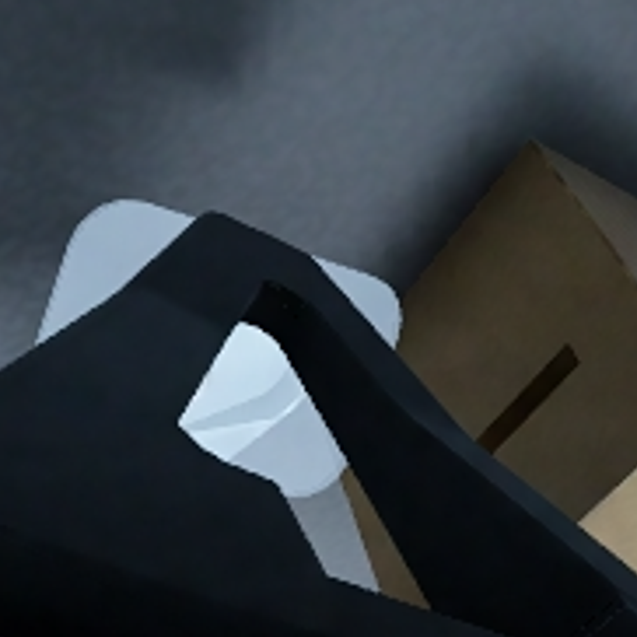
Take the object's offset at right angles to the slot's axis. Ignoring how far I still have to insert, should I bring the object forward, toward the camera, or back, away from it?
I should bring it forward.
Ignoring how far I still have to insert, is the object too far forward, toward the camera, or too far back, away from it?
It's too far back.
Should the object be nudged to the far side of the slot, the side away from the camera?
No
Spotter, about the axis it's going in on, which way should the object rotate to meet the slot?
Clockwise
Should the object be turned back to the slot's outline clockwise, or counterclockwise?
clockwise
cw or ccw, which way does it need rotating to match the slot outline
cw
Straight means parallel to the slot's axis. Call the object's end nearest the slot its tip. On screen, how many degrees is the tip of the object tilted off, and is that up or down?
1.7°, up
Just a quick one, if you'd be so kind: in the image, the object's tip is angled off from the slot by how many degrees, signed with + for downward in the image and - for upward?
-1.7°
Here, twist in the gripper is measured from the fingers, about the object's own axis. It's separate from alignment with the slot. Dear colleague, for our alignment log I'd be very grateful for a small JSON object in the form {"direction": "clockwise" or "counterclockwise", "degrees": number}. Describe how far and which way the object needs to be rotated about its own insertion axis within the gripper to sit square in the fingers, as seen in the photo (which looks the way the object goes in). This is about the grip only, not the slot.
{"direction": "clockwise", "degrees": 26.5}
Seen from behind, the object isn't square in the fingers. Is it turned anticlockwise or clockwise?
anticlockwise
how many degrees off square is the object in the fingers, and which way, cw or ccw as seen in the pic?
26.5° ccw
